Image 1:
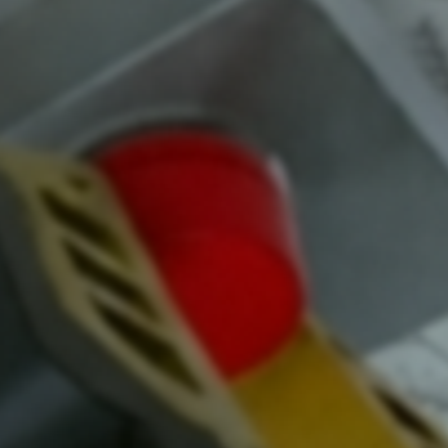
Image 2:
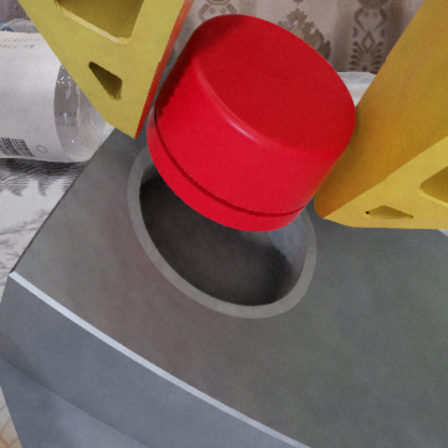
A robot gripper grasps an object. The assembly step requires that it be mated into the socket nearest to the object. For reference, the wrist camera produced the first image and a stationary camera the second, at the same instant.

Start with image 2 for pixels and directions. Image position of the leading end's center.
(230, 155)

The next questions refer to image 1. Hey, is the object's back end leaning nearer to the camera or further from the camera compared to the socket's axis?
Nearer

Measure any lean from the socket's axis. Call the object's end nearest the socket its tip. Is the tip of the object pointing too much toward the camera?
No

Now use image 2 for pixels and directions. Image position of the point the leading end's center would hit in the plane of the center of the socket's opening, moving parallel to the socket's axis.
(207, 187)

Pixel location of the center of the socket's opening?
(228, 217)

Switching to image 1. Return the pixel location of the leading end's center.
(171, 221)

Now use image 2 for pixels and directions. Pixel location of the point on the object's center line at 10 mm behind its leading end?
(258, 110)

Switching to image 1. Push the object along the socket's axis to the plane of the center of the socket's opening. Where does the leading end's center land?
(163, 173)

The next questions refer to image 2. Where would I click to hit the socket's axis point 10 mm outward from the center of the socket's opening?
(256, 180)

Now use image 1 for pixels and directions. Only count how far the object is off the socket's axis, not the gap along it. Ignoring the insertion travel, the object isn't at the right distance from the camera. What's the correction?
Move it farther from the camera.

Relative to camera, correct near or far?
Far

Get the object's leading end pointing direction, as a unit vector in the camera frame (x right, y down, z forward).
[-0.14, -0.62, 0.77]

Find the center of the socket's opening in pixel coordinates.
(168, 205)

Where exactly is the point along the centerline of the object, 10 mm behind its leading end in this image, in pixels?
(179, 279)

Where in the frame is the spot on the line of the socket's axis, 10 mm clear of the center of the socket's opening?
(176, 262)

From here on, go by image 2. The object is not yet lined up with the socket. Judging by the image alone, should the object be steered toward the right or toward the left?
Toward the right

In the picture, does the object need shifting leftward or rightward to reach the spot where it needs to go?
It needs shifting rightward.
